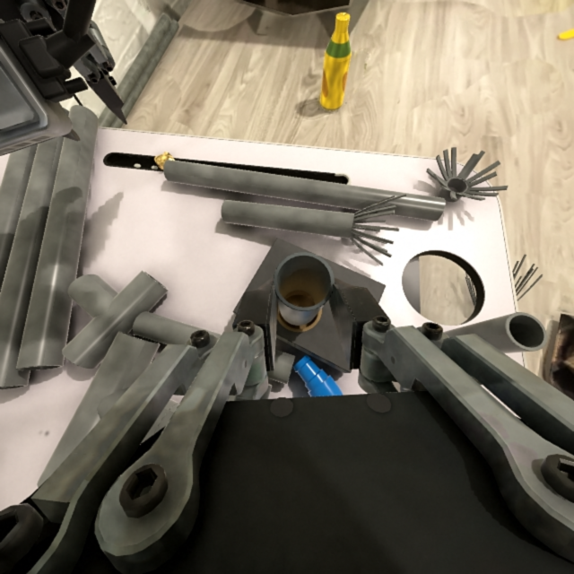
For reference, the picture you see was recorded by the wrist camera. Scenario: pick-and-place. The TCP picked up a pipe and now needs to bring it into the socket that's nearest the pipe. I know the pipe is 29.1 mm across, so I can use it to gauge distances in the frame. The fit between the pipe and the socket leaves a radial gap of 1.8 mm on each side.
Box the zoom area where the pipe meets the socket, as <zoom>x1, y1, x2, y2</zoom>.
<zoom>240, 240, 360, 360</zoom>
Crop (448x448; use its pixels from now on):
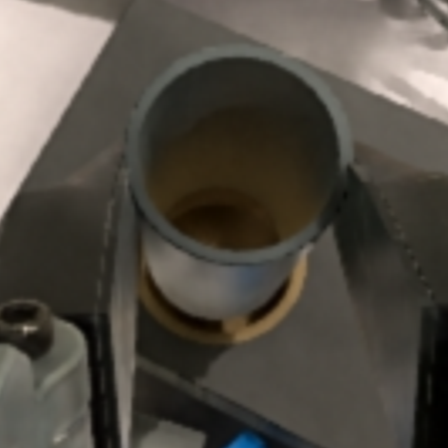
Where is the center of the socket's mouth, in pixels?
[218, 255]
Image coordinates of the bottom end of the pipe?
[218, 247]
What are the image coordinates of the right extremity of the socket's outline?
[295, 255]
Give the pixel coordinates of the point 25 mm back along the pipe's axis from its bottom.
[223, 224]
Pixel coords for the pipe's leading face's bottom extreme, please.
[218, 319]
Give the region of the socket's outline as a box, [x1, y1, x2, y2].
[141, 182, 295, 332]
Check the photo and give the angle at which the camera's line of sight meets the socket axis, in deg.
14
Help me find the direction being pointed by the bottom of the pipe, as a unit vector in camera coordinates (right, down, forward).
[0.01, 0.24, 0.97]
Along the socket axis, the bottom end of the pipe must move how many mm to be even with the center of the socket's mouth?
Can't tell exactly from nearly end-on: about 0 to 17 mm. A look from the side would settle it.
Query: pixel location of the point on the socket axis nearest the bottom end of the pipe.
[218, 246]
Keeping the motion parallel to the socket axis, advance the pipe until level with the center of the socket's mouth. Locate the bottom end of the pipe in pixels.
[217, 257]
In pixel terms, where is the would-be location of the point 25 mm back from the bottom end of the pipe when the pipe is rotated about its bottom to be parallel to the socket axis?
[220, 211]
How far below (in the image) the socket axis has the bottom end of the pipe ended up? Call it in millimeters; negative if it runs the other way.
0
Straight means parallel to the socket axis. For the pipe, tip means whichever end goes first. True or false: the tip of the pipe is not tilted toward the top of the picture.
False
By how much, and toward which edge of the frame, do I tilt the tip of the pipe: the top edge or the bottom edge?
5° toward the bottom edge
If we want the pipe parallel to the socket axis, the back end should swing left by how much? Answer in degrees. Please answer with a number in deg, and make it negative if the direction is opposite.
1
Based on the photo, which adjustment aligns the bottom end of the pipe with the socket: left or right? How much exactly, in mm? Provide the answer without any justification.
0 mm
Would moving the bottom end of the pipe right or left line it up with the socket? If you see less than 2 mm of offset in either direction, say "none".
none
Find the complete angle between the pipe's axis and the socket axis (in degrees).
5
